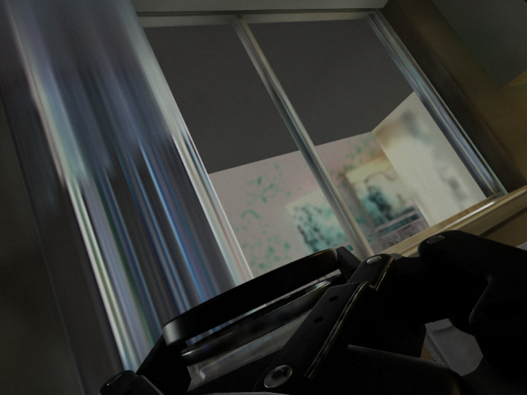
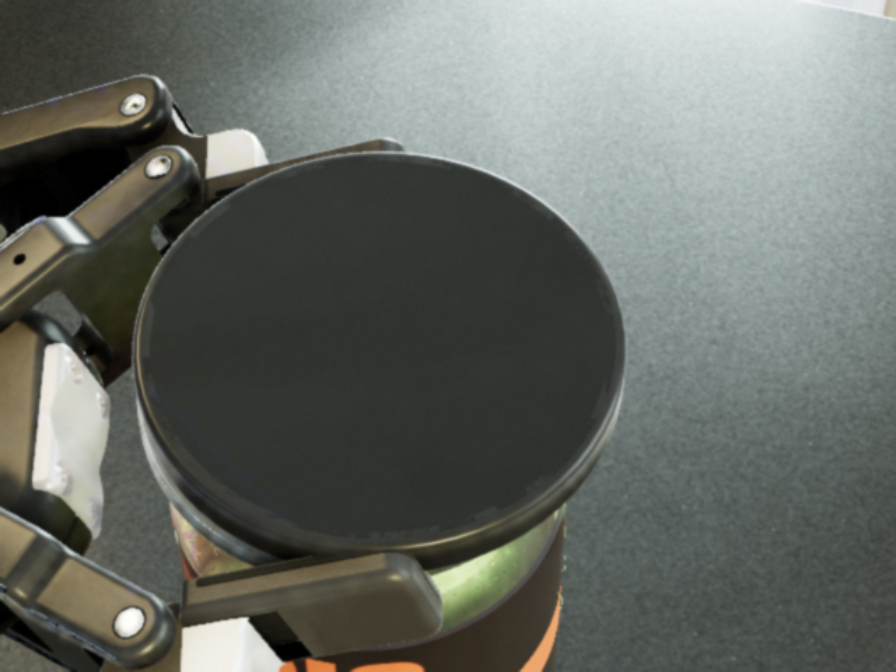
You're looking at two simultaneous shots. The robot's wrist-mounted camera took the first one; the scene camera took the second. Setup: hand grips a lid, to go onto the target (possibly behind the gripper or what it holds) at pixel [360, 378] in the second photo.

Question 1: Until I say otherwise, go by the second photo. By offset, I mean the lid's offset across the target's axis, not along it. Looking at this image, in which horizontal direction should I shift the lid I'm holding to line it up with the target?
To the left.
